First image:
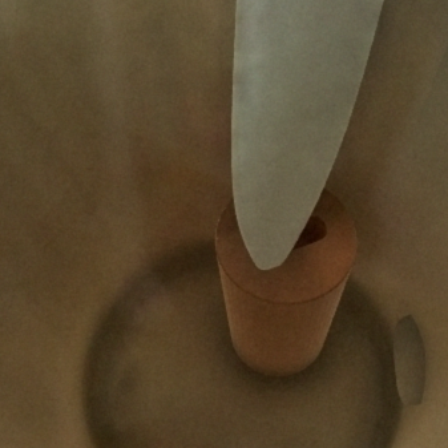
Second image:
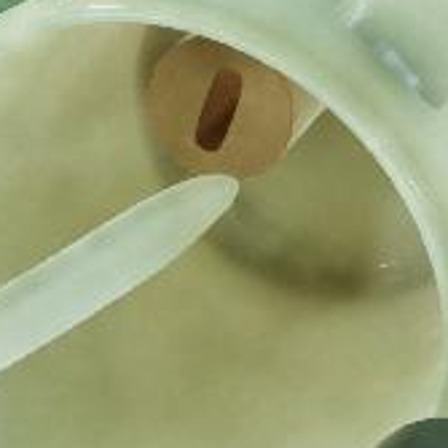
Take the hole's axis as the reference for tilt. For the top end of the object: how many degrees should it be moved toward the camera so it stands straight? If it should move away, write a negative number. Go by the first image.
+8°

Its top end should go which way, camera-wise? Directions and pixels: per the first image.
Toward the camera.

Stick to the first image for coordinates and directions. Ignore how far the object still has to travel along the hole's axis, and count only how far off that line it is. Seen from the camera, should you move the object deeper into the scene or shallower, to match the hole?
Deeper

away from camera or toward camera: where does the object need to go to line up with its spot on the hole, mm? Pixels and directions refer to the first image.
away from camera, 10 mm

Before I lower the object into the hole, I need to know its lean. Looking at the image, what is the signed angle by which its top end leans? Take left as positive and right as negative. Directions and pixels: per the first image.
-4°

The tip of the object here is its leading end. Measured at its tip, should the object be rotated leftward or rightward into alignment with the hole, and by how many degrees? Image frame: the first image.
Rightward, 4°

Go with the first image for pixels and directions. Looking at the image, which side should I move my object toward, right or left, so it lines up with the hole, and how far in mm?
Right, 3 mm

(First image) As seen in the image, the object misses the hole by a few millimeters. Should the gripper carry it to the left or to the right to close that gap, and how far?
To the right, 3 mm
